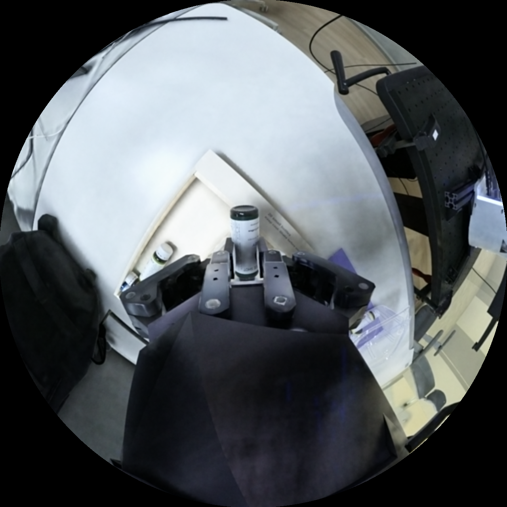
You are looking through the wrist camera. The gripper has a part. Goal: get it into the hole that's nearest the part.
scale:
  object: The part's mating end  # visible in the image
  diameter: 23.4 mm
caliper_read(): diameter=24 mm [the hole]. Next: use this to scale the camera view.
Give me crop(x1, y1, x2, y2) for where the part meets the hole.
crop(160, 180, 310, 330)
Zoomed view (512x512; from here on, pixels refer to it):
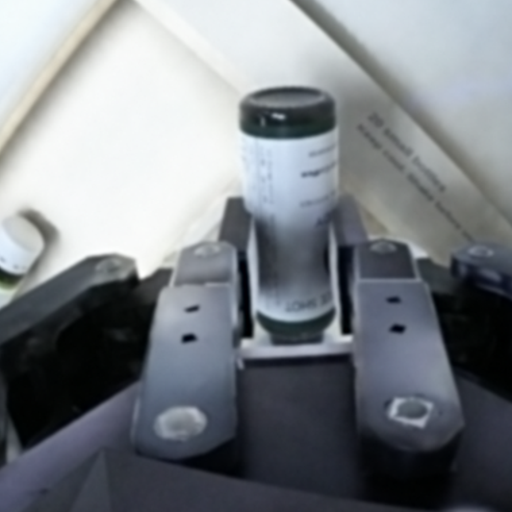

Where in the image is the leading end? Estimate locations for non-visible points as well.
(296, 335)

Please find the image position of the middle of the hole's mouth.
(296, 346)

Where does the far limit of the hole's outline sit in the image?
(295, 326)

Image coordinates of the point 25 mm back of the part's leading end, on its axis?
(293, 261)

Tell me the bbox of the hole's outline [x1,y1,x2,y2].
[255, 326, 336, 369]

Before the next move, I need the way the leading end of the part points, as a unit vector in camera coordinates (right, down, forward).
[0.02, 0.87, 0.49]

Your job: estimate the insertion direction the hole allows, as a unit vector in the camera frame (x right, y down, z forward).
[0.01, 0.92, 0.38]

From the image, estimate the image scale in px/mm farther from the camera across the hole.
1.8

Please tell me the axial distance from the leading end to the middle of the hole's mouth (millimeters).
4.6

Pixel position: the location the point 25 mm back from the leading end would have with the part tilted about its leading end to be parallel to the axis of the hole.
(294, 256)

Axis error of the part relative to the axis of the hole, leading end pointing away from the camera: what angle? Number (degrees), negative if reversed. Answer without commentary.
7

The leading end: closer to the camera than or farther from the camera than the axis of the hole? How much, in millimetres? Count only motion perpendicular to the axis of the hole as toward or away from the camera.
1.5 mm closer

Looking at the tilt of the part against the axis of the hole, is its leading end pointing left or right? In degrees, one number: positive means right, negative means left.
0
